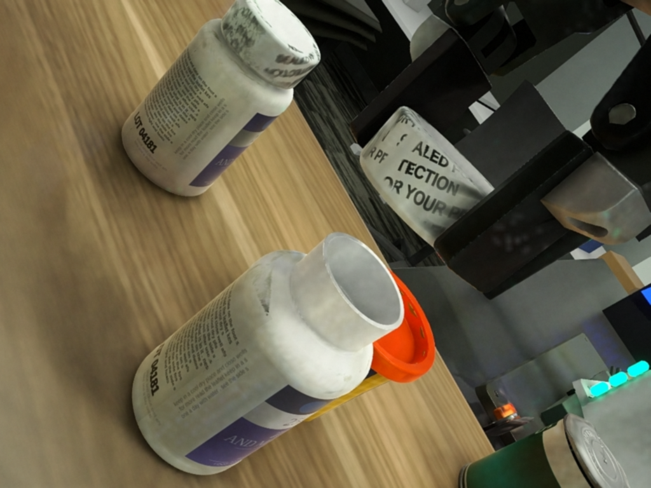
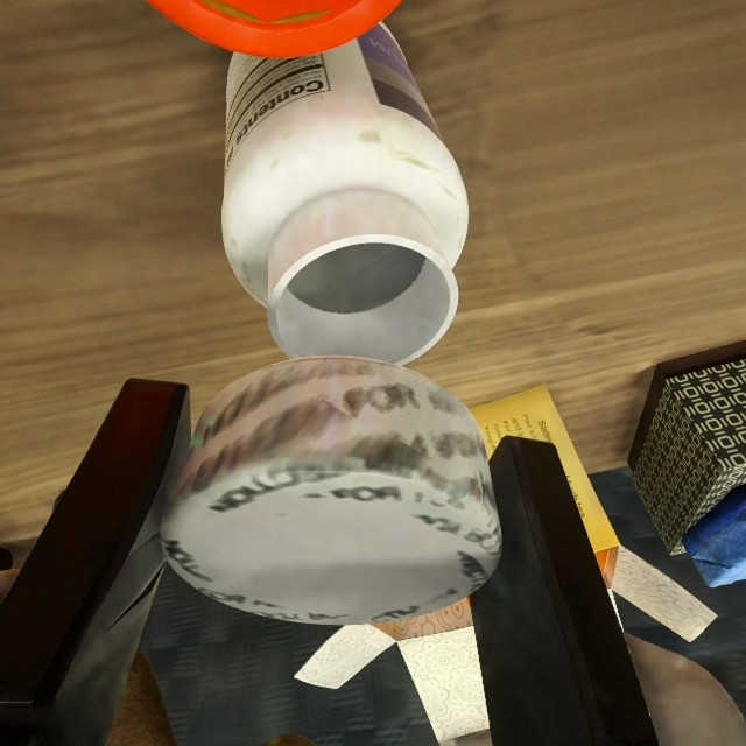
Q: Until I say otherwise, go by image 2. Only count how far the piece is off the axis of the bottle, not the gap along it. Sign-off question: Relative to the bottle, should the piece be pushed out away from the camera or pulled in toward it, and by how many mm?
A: In toward the camera, 2.6 mm
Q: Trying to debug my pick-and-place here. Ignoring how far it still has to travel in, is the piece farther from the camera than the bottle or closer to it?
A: Farther
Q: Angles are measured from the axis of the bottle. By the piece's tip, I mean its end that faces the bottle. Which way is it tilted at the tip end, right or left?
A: right
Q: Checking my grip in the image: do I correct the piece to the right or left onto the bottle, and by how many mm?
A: Right, 6.7 mm
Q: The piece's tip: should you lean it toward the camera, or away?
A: toward
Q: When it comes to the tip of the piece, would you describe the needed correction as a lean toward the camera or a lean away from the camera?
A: Toward
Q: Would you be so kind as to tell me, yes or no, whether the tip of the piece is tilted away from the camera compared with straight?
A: Yes
